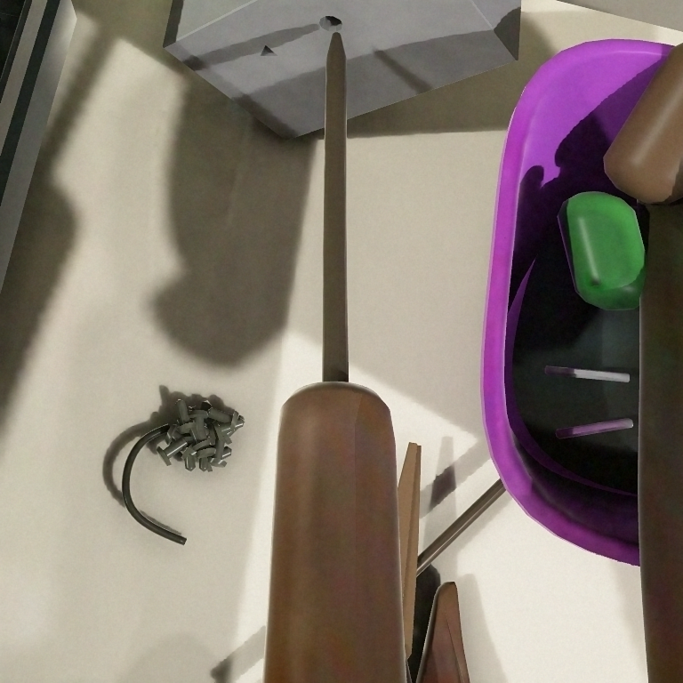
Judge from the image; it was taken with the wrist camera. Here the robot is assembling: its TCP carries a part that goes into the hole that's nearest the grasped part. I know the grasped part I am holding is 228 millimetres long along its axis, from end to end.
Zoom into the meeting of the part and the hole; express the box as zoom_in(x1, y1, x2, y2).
zoom_in(280, 0, 430, 150)
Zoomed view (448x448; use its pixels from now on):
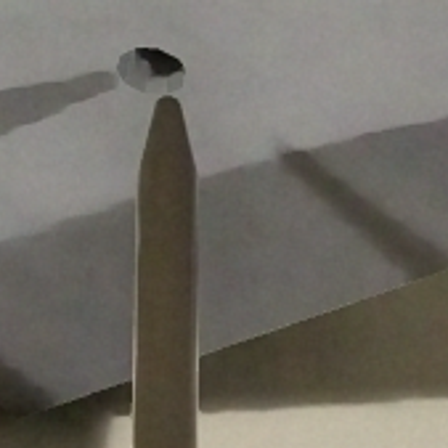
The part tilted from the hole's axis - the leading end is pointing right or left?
left
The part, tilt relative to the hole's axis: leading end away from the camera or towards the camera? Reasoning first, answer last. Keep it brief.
Leading end at (167,106)
30 mm back along its center line: (166,353)
If it were straight, that would be at (127,394)
The difference has a component of 39.3 px towards the camera
At about 6.61 px/mm, that's 39.3 / 6.61 = 5.9 mm
Its tail end leans asin(5.9 / 30) = 11° that way, so its leading end points away from the camera
=> away
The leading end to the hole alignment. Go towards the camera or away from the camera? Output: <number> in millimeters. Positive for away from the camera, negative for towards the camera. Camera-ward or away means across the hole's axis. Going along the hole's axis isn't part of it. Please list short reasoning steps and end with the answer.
Leading end at (167,106), hole at (152,71)
Gap along the axis ≈ 6.0 mm
Pushed straight in, it lands at (175,51)
Its miss has a component of 23.6 px towards the camera
Scale that way ≈ 7.54 px/mm
Offset = 23.6 / 7.54 = 3.1 mm
=> 3.1
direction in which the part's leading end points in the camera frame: [0.00, -0.88, 0.48]
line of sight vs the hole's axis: 50°
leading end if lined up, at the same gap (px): (144,125)
